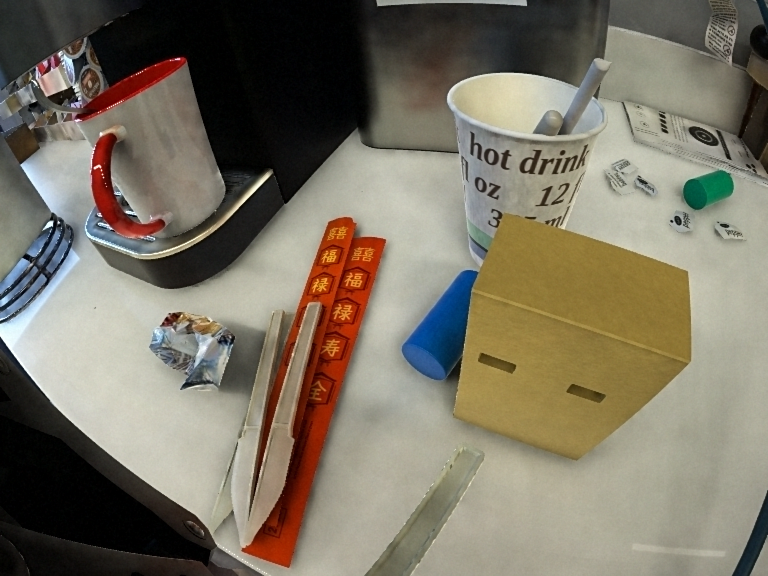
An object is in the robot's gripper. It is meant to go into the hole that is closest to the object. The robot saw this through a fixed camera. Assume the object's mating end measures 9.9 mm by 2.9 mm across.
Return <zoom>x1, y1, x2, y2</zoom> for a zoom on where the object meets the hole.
<zoom>390, 290, 640, 540</zoom>
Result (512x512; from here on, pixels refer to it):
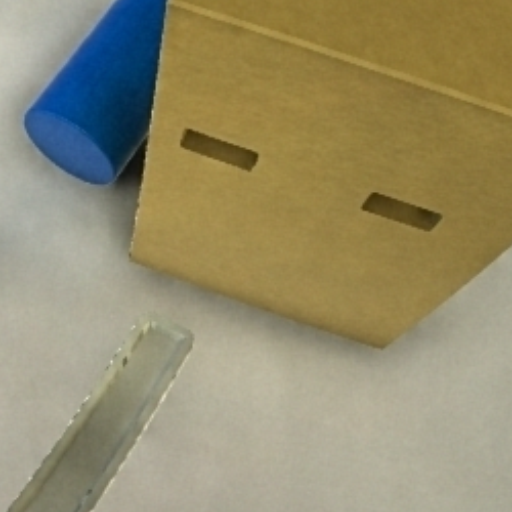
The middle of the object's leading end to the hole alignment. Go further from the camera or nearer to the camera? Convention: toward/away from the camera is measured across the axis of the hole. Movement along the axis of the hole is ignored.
Further
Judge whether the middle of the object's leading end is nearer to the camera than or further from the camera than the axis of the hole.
Nearer
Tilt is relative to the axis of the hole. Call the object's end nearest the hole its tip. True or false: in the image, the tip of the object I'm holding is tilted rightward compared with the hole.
True
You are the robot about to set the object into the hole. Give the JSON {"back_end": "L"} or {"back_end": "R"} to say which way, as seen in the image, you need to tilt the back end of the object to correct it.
{"back_end": "R"}
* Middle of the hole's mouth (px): (218, 150)
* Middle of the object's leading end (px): (171, 324)
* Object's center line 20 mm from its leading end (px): (104, 431)
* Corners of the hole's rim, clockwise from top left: (183, 127), (260, 153), (252, 172), (179, 146)
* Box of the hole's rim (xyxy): [179, 127, 260, 172]
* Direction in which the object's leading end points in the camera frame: [0.57, -0.65, 0.50]
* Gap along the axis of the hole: 34.1 mm
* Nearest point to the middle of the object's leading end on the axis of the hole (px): (149, 322)
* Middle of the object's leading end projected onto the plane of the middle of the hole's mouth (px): (240, 147)
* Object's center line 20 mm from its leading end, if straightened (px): (120, 440)
